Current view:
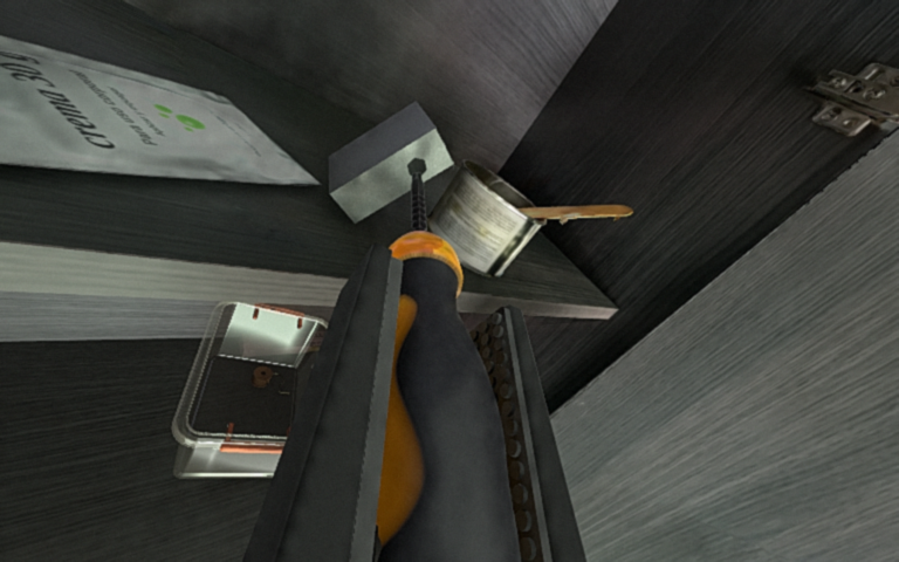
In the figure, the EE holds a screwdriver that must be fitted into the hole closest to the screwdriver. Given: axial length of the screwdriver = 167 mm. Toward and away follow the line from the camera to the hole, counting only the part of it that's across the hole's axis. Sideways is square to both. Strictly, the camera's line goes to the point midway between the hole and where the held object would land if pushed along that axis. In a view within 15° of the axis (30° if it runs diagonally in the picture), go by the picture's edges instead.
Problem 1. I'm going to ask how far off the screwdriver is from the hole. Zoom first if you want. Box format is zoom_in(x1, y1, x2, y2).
zoom_in(370, 130, 490, 250)
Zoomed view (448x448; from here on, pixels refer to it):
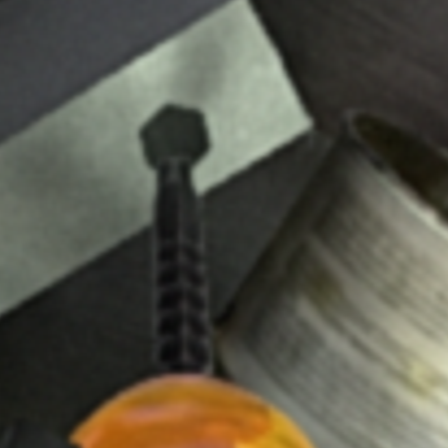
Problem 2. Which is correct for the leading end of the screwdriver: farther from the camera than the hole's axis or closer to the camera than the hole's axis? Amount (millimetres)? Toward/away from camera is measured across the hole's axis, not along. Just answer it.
Farther, 0.3 mm
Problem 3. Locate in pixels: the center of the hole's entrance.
(175, 140)
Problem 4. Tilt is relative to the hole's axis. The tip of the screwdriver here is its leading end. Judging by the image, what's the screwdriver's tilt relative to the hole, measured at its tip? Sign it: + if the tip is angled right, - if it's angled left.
10°
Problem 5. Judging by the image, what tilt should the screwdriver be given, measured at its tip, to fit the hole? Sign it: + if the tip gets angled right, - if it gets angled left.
-10°
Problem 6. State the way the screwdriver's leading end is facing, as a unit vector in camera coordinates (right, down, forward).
[-0.08, -0.66, 0.74]
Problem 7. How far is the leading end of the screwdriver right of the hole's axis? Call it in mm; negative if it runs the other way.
-1.1
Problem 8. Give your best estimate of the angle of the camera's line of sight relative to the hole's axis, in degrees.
25°
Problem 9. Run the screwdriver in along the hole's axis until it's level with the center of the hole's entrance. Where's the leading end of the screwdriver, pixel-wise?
(168, 146)
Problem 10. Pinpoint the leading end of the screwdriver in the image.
(175, 159)
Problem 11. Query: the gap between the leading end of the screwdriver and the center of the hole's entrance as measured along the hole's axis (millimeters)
4.3 mm
